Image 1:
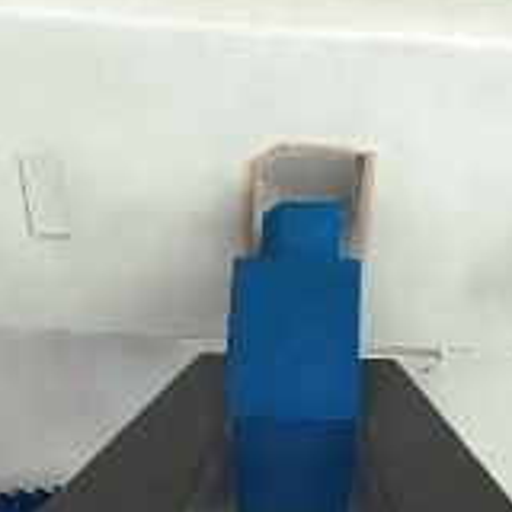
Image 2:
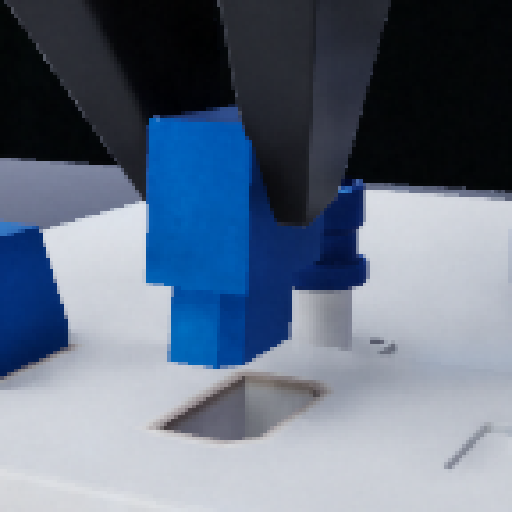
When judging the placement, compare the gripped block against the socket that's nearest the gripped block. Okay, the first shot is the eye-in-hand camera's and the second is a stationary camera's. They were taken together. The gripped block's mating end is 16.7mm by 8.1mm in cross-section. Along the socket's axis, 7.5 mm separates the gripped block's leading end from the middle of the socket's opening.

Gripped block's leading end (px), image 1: (303, 251)
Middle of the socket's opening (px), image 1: (305, 215)
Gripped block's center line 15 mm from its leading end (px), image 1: (297, 374)
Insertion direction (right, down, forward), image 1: [0.01, -0.82, 0.57]
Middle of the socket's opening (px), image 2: (246, 406)
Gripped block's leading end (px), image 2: (235, 347)
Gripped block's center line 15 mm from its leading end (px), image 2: (239, 212)
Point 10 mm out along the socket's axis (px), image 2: (246, 318)
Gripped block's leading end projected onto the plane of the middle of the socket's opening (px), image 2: (236, 414)
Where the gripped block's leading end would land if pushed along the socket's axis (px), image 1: (304, 197)
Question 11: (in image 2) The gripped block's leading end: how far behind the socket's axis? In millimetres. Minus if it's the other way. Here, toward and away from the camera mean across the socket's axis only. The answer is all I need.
-2.6
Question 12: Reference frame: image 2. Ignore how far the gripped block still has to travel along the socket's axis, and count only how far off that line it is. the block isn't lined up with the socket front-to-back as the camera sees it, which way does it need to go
back, away from the camera
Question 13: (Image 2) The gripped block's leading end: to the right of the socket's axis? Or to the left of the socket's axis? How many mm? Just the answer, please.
Left, 1.2 mm
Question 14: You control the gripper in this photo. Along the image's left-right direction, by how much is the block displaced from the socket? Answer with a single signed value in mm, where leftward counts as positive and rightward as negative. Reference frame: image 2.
+1.2 mm
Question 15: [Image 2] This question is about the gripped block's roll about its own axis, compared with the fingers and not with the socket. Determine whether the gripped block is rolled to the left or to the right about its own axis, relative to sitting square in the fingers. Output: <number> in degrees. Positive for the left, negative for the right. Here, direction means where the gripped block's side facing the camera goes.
-1.0
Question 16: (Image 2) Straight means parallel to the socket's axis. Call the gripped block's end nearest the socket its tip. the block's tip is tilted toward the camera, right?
yes
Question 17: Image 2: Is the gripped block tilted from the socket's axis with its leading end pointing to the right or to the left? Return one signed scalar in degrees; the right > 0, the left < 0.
-1.8
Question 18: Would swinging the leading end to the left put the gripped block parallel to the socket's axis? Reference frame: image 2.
No
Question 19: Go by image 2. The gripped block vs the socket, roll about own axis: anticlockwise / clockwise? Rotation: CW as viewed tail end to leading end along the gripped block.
Anticlockwise
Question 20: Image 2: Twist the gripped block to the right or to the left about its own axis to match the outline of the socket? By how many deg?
Left, 3.4°
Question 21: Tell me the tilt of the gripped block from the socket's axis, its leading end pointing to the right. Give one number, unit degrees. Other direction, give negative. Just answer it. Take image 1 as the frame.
0.8
